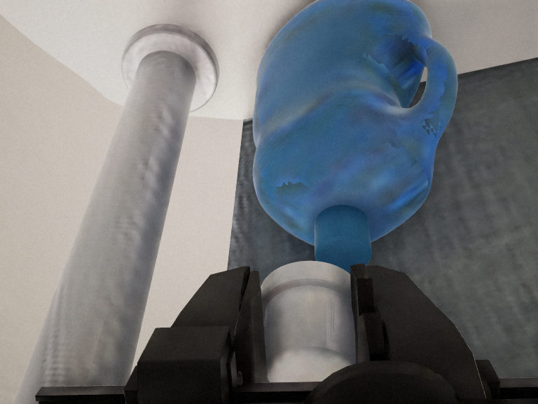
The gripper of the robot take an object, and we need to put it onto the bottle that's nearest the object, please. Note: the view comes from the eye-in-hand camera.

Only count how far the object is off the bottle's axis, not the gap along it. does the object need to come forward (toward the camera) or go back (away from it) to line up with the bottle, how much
back, 3.0 mm
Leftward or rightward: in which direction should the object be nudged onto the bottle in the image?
Rightward
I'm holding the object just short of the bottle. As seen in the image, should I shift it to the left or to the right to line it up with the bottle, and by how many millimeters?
To the right, 9.0 mm
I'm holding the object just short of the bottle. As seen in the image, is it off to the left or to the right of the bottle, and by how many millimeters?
To the left, 9.0 mm
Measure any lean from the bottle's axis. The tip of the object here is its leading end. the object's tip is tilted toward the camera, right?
no
